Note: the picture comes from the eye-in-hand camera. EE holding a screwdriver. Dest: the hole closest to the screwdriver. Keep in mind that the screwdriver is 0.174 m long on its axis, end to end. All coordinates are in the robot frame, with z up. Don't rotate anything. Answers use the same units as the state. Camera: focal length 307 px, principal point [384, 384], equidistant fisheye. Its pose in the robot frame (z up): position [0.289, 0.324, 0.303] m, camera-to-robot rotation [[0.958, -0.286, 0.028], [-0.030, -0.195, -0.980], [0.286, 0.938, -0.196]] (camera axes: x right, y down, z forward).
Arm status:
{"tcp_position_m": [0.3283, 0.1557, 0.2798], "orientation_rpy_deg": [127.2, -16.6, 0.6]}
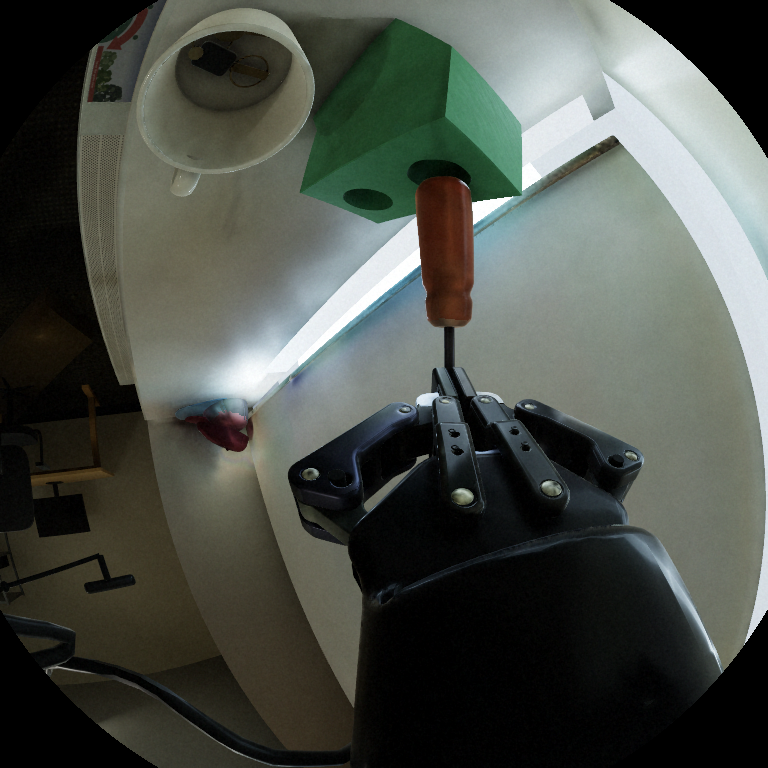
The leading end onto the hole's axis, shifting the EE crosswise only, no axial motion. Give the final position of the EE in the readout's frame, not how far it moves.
[0.3248, 0.1609, 0.2801]

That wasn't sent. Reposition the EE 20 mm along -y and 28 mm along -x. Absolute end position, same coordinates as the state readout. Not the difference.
[0.3003, 0.1357, 0.2798]
